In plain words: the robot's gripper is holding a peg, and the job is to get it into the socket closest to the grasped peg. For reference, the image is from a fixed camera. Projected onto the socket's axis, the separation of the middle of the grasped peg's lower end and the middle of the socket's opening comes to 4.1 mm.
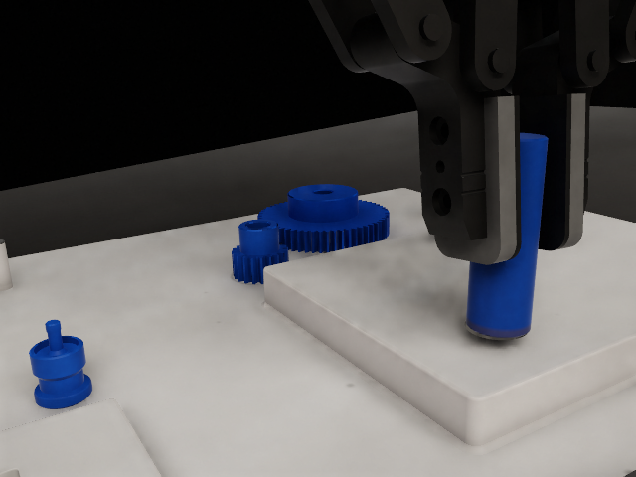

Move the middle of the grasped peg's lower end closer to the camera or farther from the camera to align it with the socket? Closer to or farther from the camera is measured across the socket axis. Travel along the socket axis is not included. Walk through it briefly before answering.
Bottom at [497, 326], socket at [496, 325]
Gap along the axis ≈ 4.1 mm
Pushed straight in, it lands at [496, 340]
Its miss has a component of 14.6 px closer to the camera
Scale that way ≈ 1.61 px/mm
Offset = 14.6 / 1.61 = 9.1 mm
=> farther
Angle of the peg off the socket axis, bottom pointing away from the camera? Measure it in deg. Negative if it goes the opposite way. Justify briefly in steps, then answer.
Bottom at [497, 326]
10 mm back along its center line: [500, 289]
If it were straight, that would be at [499, 290]
The difference has a component of 0.7 px farther from the camera
At about 1.45 px/mm, that's 0.7 / 1.45 = 0.5 mm
Its tail end leans asin(0.5 / 10) = 3° that way, so its bottom points closer to the camera
=> -3
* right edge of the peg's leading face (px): [530, 329]
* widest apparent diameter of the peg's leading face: 65 px
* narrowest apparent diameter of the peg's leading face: 24 px
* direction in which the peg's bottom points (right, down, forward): [0.00, 0.97, 0.26]
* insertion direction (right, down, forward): [0.03, 0.95, 0.30]
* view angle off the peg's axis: 68°
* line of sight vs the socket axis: 65°
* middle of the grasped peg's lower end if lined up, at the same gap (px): [497, 311]
